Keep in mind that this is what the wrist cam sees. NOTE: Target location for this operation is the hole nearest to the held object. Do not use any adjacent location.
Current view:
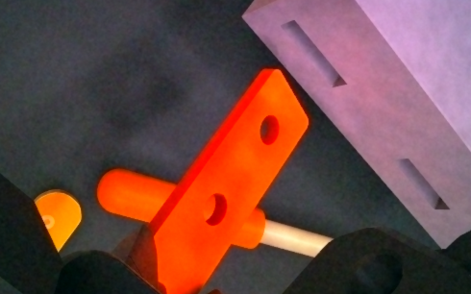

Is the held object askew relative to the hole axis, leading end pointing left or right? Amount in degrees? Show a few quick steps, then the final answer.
Leading end at (289, 94)
50 mm back along its center line: (217, 197)
If it were straight, that would be at (220, 198)
The difference has a component of 3.1 px left
At about 2.93 px/mm, that's 3.1 / 2.93 = 1.1 mm
Its rear end leans asin(1.1 / 50) = 1° that way, so its leading end points right
So: Right, 1°
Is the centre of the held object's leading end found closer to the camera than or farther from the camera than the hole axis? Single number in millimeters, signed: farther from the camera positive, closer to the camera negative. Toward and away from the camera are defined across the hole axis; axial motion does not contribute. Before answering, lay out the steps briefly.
Leading end at (289, 94), hole at (313, 55)
Gap along the axis ≈ 13.9 mm
Pushed straight in, it lands at (305, 69)
Its miss has a component of 16.3 px farther from the camera
Scale that way ≈ 1.6 px/mm
Offset = 16.3 / 1.6 = 10.2 mm
So: +10.2
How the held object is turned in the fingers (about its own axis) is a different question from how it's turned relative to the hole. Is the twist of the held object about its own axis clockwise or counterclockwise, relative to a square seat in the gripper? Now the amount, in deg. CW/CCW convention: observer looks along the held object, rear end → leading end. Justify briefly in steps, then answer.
Across its leading end, its midline runs from (273, 66) to (303, 121)
Square in the fingers, that would run from (264, 67) to (312, 121)
So it's rolled about 18° clockwise
So: Clockwise, 18°
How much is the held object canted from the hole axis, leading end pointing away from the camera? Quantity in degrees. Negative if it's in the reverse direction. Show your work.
If it were straight, the held object would be seen about 57° from end-on
It's seen about 58° from end-on
Its rear end leans 58 - 57 = 1° farther from the camera, so its leading end points closer to the camera
So: -1
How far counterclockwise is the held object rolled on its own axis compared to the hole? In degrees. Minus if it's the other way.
-17
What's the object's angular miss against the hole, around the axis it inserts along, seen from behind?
17 degrees clockwise
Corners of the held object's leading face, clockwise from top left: (266, 65), (279, 66), (310, 121), (297, 120)
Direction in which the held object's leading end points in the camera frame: [0.56, -0.73, 0.39]
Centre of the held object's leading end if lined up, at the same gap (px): (296, 81)
